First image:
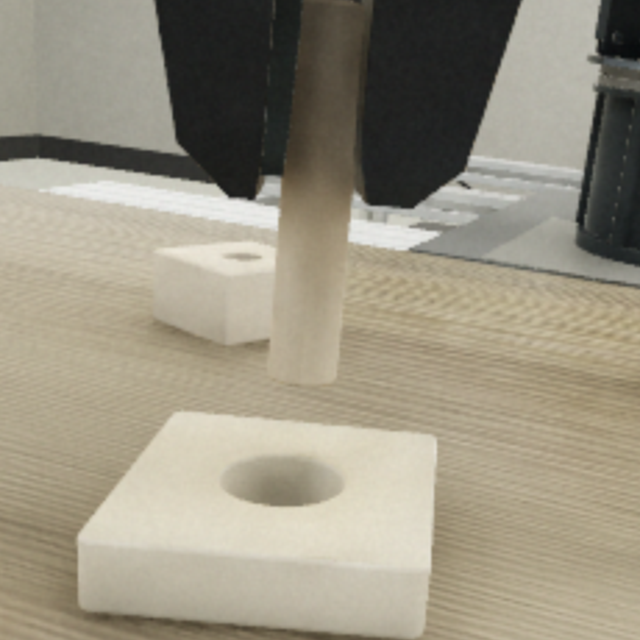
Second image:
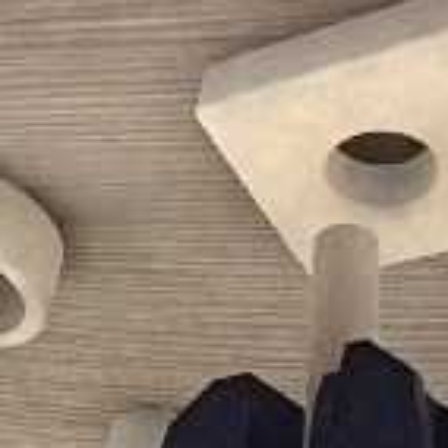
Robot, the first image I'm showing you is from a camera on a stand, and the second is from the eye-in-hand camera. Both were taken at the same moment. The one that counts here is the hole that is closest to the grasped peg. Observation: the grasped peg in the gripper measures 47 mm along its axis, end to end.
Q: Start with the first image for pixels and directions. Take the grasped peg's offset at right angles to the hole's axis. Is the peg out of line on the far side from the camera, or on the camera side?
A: On the camera side, 7 mm.
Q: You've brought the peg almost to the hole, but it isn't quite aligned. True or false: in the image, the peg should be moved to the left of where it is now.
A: True
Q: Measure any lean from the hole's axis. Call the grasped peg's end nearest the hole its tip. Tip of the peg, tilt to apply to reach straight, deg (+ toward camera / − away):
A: -4°
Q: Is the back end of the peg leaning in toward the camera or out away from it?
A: away
